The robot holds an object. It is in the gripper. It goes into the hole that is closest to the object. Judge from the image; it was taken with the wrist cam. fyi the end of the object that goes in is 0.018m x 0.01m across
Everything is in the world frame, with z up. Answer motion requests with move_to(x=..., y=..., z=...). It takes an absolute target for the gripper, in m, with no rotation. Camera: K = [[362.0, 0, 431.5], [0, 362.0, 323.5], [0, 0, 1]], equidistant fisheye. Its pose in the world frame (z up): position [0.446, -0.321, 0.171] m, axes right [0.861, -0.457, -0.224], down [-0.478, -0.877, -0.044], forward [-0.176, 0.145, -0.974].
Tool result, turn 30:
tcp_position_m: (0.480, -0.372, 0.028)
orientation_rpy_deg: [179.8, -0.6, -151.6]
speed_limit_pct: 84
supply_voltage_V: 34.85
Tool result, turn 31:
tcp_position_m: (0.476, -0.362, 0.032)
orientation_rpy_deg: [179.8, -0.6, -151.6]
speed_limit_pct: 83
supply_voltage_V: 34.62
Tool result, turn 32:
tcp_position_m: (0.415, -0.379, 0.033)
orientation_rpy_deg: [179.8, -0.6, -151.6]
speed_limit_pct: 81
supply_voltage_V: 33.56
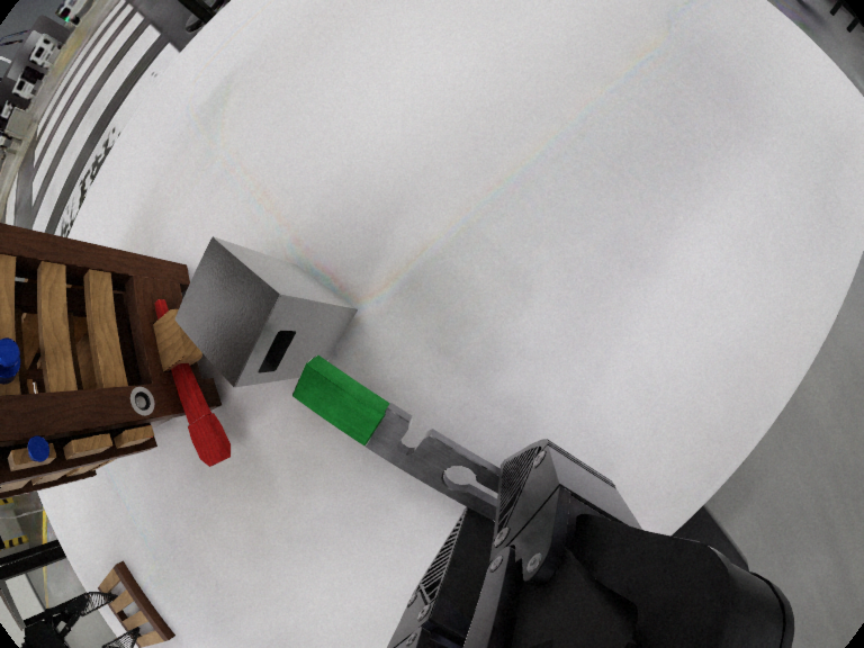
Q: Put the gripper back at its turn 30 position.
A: move_to(x=0.480, y=-0.372, z=0.028)
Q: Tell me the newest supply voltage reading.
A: 33.56 V
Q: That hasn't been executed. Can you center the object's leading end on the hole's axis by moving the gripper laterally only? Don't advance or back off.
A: move_to(x=0.415, y=-0.379, z=0.033)
